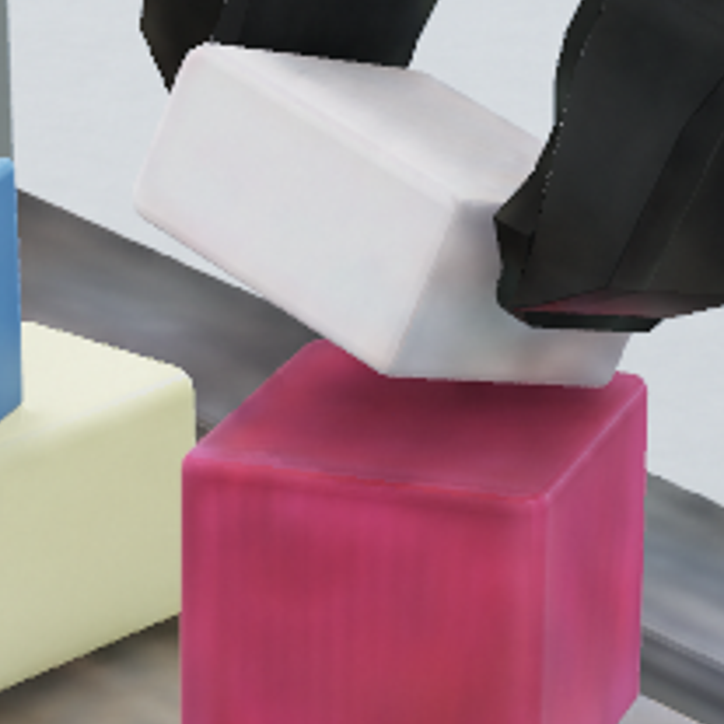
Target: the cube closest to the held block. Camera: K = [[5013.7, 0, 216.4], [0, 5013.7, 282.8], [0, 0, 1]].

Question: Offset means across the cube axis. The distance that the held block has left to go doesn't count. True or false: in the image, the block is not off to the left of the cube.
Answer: False
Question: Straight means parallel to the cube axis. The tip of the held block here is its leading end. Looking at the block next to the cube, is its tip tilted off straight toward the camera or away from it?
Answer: Its tip is tilted off toward the camera.
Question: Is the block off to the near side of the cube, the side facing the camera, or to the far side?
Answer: far
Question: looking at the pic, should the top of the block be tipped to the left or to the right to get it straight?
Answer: left
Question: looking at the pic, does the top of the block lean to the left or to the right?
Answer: right
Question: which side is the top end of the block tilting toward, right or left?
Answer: right
